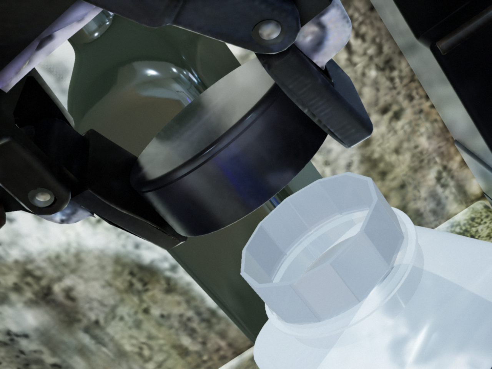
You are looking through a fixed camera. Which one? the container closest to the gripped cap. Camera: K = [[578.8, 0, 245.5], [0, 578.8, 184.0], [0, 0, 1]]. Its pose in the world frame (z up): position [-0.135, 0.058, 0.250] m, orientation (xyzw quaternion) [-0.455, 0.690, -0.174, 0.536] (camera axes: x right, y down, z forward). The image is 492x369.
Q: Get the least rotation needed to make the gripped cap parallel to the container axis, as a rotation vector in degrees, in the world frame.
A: [1, -1, 0]

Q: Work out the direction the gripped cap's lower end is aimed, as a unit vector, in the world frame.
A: [-0.01, -0.03, -1.00]

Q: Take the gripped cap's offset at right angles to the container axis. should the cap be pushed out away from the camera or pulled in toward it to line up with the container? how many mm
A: pushed out away from the camera, 7.7 mm

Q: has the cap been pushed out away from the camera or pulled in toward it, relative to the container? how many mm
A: pulled in toward the camera, 7.7 mm

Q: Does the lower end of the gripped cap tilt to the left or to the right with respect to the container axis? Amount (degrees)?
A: Right, 1°

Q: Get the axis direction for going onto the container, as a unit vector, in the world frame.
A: [0.00, 0.00, -1.00]

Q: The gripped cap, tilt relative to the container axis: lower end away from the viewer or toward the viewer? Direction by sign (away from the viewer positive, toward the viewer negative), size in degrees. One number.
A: -1

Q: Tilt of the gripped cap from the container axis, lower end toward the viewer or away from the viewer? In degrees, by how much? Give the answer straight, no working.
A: Toward, 1°

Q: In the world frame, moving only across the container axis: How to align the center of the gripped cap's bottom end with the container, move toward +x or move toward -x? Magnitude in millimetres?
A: +x, 7.9 mm
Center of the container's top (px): [304, 226]
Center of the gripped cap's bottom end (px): [250, 165]
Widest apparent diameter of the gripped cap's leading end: 200 px
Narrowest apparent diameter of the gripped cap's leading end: 68 px
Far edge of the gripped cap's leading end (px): [233, 142]
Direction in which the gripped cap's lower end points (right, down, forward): [0.60, 0.72, 0.35]

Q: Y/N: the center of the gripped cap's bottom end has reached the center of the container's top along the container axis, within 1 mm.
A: No
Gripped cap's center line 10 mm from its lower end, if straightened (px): [229, 138]
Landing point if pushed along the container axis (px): [308, 239]
